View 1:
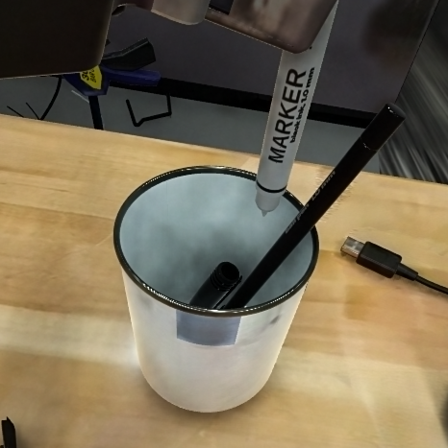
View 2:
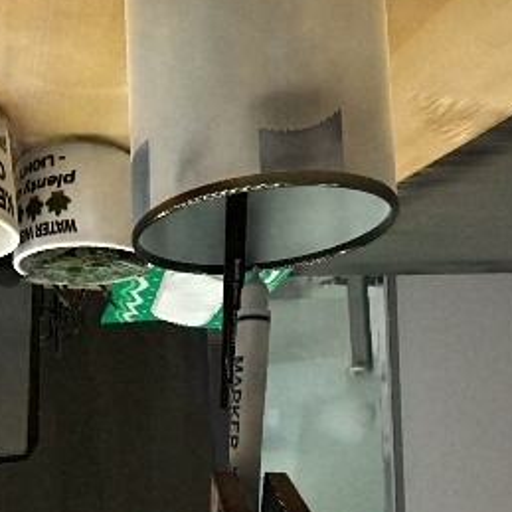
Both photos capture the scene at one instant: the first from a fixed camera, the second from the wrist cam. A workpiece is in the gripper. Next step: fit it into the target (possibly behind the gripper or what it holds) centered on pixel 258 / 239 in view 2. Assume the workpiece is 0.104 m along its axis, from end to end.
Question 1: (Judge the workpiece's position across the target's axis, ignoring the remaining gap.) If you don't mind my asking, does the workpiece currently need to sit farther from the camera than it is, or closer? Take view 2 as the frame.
closer
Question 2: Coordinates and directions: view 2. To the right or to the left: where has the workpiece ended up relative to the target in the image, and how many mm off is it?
To the left, 1 mm
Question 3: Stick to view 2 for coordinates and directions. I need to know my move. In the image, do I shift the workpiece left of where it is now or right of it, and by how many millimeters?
Right of it, 1 mm
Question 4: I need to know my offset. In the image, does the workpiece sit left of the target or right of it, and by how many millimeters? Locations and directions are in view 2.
Left of it, 1 mm
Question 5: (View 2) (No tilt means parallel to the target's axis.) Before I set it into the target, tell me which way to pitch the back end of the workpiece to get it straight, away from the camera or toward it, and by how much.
Away from the camera by 2°
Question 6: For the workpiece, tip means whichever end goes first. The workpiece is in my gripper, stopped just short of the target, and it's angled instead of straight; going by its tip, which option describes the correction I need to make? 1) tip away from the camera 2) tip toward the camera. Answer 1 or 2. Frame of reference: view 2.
2
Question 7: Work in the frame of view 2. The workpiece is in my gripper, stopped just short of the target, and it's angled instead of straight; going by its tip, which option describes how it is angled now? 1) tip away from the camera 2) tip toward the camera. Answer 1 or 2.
1
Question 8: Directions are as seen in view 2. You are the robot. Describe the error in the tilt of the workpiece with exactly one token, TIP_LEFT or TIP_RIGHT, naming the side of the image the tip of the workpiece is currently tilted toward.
TIP_RIGHT
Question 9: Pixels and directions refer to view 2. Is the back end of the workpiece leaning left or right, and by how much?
Left, 5°
